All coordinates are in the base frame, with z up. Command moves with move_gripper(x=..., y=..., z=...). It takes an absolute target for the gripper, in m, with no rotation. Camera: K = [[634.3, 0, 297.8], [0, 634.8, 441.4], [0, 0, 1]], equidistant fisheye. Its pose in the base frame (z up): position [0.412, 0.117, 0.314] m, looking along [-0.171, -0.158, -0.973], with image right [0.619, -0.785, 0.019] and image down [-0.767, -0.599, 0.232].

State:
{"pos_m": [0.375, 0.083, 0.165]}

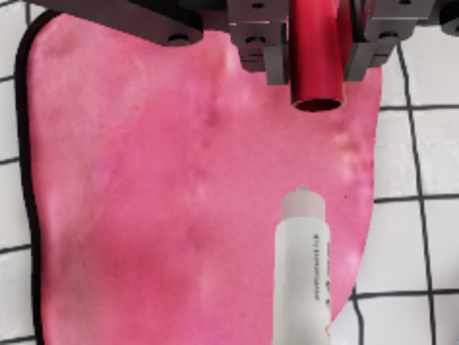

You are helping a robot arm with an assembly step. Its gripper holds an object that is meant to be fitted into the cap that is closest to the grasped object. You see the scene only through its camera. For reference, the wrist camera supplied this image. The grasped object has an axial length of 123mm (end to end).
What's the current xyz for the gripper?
[0.375, 0.083, 0.165]
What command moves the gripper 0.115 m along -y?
move_gripper(x=0.375, y=-0.032, z=0.165)
